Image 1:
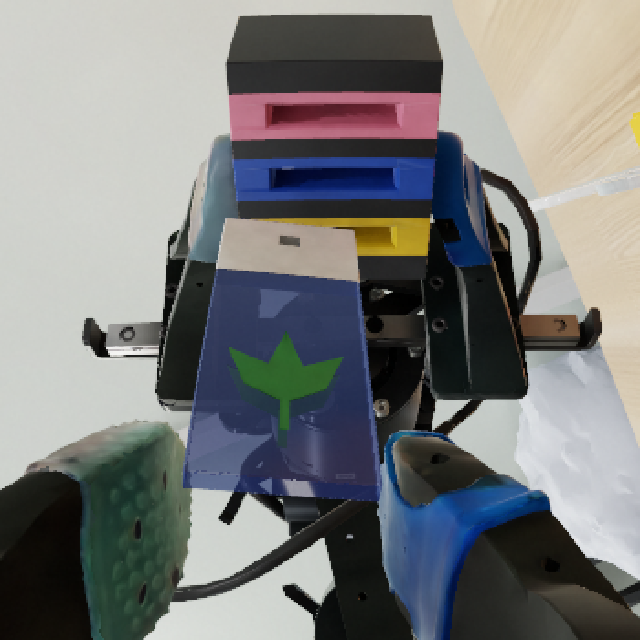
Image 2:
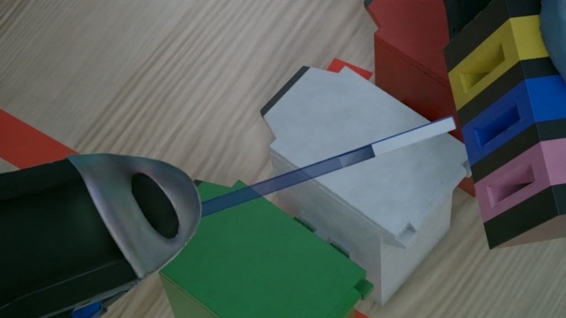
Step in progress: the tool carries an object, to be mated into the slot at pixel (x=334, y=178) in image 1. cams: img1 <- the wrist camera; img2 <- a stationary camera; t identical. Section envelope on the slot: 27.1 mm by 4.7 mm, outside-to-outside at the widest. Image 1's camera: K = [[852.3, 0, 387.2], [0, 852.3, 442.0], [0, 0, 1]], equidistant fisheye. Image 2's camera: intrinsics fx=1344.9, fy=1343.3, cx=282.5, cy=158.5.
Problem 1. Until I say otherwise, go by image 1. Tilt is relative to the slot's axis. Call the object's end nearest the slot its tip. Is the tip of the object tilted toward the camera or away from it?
away
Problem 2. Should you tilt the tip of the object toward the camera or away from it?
toward
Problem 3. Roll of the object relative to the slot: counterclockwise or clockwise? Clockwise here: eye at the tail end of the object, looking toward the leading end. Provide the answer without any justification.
Clockwise
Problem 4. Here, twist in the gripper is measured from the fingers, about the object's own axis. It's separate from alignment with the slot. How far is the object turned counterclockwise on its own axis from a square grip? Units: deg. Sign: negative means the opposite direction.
-8
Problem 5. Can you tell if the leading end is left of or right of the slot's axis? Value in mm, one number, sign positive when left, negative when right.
9.0
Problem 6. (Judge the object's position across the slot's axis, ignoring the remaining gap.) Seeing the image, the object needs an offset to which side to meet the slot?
The right
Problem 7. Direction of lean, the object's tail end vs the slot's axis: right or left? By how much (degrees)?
Right, 1 degree
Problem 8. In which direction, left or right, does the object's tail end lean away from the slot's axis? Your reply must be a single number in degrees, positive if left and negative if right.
-1
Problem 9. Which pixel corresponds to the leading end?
(289, 230)
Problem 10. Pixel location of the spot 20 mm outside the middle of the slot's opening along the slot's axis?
(333, 230)
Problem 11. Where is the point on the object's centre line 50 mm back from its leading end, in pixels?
(284, 371)
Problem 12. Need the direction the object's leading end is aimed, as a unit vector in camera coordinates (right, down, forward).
[-0.08, -0.64, 0.77]
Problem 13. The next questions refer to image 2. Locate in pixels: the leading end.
(435, 128)
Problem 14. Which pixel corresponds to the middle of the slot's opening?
(495, 125)
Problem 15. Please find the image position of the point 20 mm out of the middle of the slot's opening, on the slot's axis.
(424, 135)
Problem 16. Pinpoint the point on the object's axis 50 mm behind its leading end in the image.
(251, 192)
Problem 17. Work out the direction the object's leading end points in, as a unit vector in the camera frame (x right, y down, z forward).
[0.91, -0.31, 0.28]
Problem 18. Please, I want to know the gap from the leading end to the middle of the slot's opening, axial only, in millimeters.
20.6 mm
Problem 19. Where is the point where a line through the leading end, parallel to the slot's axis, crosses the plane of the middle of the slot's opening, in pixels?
(510, 118)
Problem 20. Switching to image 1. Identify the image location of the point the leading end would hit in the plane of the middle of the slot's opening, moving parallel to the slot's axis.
(293, 176)
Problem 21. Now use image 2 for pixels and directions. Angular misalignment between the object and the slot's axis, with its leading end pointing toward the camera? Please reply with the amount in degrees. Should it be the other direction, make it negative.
0
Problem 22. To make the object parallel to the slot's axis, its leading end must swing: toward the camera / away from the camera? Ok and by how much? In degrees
0 degrees
